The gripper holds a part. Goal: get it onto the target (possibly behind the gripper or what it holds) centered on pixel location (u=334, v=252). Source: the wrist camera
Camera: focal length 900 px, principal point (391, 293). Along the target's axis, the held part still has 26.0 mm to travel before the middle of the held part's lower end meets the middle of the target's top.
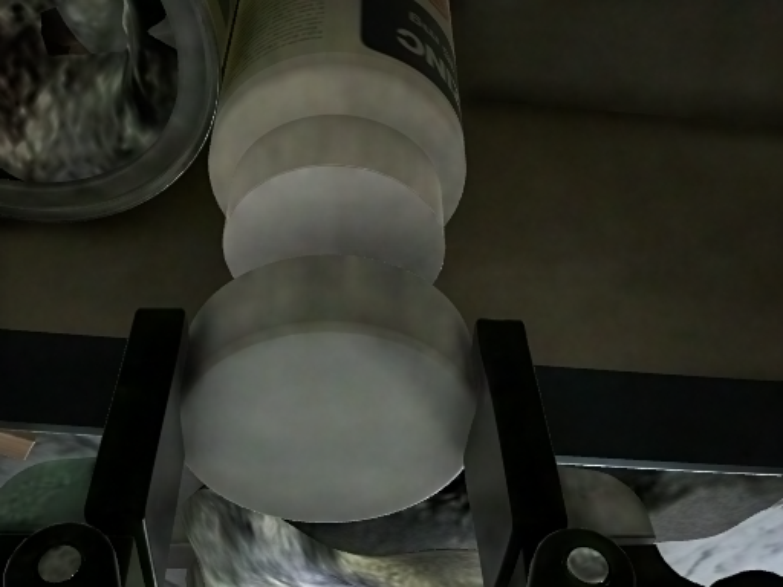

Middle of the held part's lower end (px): (329, 363)
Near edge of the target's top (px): (338, 164)
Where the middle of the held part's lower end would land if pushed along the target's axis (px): (334, 253)
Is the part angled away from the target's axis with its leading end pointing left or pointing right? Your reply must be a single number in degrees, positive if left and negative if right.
1
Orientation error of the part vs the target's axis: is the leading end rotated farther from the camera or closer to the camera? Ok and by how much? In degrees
Farther, 5°
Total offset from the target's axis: 0.2 mm
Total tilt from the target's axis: 5°
